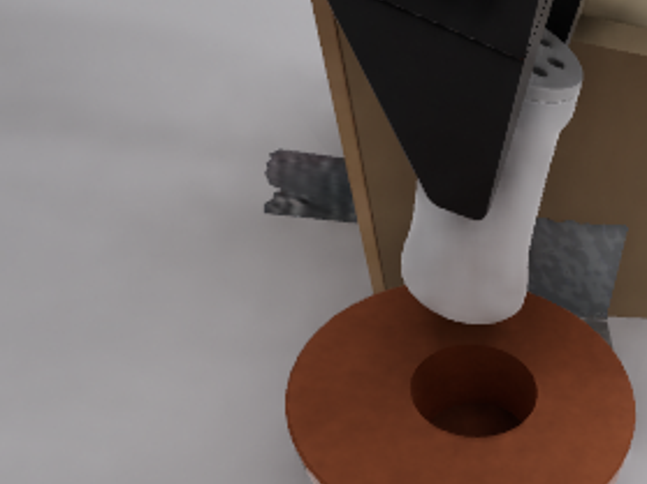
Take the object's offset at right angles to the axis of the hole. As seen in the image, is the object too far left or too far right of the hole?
Too far left
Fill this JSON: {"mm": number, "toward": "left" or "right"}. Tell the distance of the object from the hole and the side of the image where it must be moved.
{"mm": 1.9, "toward": "right"}
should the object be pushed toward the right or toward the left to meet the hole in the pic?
toward the right
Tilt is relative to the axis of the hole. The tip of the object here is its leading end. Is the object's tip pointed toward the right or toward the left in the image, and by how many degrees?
Toward the left, 9°
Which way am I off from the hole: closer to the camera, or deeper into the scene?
Deeper into the scene.
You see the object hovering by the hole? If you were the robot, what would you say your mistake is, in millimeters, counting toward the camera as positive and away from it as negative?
-22.2 mm
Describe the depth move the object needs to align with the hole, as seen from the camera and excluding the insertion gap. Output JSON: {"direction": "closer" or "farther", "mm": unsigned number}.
{"direction": "closer", "mm": 22.2}
